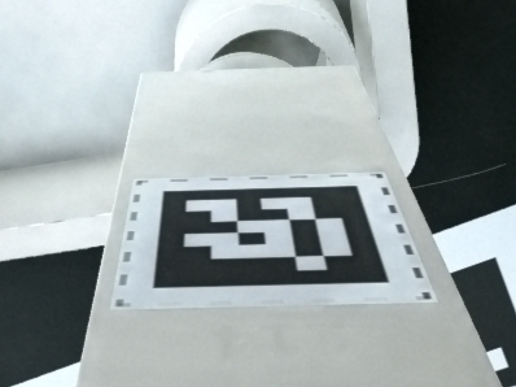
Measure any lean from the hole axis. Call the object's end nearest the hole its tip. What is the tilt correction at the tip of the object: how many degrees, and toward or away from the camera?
5° toward the camera
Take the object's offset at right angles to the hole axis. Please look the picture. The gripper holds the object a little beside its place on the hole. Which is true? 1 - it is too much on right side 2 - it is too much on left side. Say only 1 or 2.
2
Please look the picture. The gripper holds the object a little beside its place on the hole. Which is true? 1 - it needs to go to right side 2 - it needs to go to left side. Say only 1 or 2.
1
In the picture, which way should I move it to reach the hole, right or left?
right
